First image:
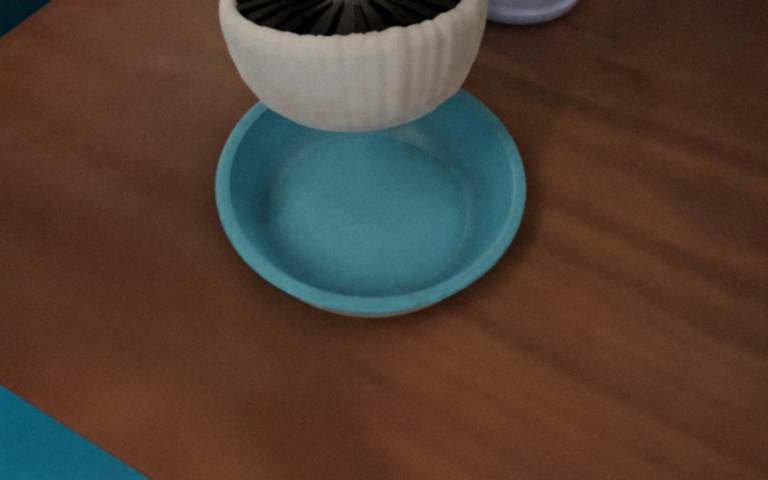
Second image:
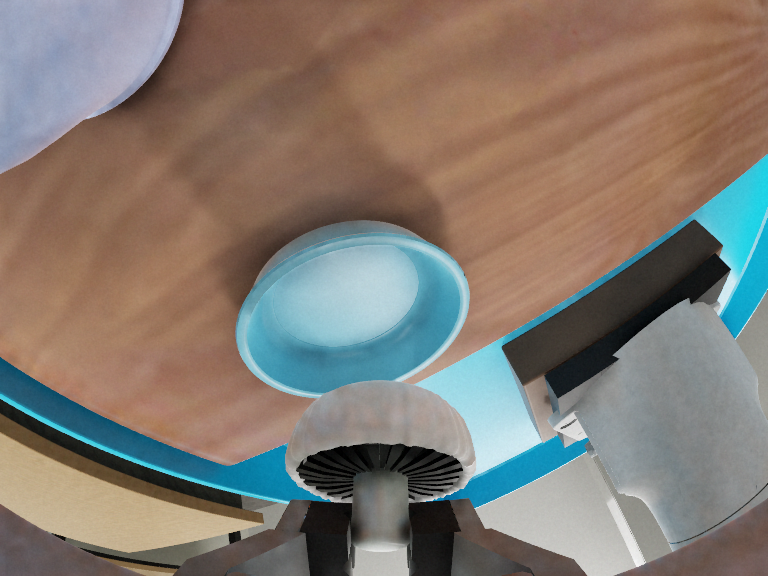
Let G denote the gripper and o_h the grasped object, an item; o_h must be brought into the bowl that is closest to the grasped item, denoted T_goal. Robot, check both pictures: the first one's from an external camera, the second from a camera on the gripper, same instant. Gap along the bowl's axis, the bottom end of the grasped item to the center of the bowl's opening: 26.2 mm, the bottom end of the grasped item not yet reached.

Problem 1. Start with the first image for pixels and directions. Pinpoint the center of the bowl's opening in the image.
(371, 168)

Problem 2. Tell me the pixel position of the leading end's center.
(361, 88)

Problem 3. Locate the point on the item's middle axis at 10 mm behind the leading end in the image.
(356, 37)

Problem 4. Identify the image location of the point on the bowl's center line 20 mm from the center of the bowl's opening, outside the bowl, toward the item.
(372, 106)

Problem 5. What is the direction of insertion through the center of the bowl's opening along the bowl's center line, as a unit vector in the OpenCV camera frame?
[-0.03, 0.52, 0.85]

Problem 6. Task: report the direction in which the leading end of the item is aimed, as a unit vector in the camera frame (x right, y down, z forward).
[0.05, 0.74, 0.68]

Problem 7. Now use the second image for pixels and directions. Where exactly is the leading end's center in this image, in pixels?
(381, 416)

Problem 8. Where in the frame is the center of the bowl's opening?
(358, 336)

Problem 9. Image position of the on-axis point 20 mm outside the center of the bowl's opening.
(375, 391)

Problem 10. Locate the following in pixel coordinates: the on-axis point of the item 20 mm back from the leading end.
(380, 485)

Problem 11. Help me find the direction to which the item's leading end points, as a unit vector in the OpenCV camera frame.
[0.00, -0.62, 0.78]

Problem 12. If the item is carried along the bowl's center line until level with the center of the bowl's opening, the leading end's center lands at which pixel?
(358, 341)

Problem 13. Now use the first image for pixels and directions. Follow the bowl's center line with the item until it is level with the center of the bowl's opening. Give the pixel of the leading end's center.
(362, 173)

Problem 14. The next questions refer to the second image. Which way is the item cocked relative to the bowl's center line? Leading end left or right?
right

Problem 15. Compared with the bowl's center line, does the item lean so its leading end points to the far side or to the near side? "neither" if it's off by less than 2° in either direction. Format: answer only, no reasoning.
far side

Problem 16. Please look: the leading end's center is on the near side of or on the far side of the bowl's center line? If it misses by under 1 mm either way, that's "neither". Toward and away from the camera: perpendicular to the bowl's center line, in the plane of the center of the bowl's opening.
far side

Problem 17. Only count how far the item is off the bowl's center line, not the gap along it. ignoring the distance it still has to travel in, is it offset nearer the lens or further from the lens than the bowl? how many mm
further from the lens, 3 mm

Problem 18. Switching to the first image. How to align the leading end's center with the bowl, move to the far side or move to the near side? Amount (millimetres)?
1 mm to the far side

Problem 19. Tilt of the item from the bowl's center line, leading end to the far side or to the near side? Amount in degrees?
16° to the near side

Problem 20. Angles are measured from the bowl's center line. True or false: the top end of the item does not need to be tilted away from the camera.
True
